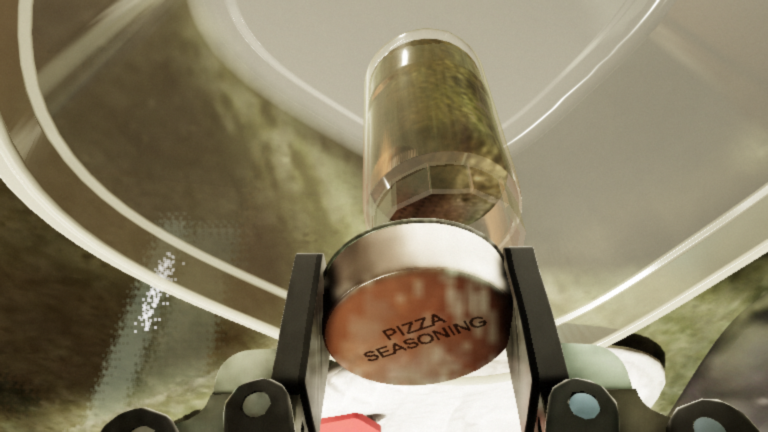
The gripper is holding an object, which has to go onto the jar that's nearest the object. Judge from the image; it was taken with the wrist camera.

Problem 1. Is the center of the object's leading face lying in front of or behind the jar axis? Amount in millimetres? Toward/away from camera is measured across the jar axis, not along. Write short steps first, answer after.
Leading end at (414, 284), jar at (448, 248)
Gap along the axis ≈ 6.7 mm
Pushed straight on, it lands at (412, 264)
Its miss has a component of 12.0 px away from the viewer
Scale that way ≈ 2.86 px/mm
Offset = 12.0 / 2.86 = 4.2 mm
Answer: Behind, 4.2 mm
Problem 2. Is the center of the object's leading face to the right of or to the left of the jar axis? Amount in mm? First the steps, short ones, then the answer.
Leading end at (414, 284), jar at (448, 248)
Gap along the axis ≈ 6.7 mm
Pushed straight on, it lands at (412, 264)
Its miss has a component of 36.8 px to the left
Scale that way ≈ 4.07 px/mm
Offset = 36.8 / 4.07 = 9.0 mm
Answer: Left, 9.0 mm
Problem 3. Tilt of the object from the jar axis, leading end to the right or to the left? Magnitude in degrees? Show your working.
Leading end at (414, 284)
10 mm back along its center line: (418, 317)
If it were straight, that would be at (417, 317)
The difference has a component of 0.8 px to the right
At about 4.4 px/mm, that's 0.8 / 4.4 = 0.2 mm
Its tail end leans asin(0.2 / 10) = 1° that way, so its leading end points to the left
Answer: Left, 1°
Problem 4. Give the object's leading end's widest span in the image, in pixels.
187 px
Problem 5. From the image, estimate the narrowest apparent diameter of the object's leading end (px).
124 px
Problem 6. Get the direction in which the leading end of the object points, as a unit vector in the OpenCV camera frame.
[-0.04, -0.67, 0.74]
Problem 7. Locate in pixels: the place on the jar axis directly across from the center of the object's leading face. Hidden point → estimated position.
(451, 268)
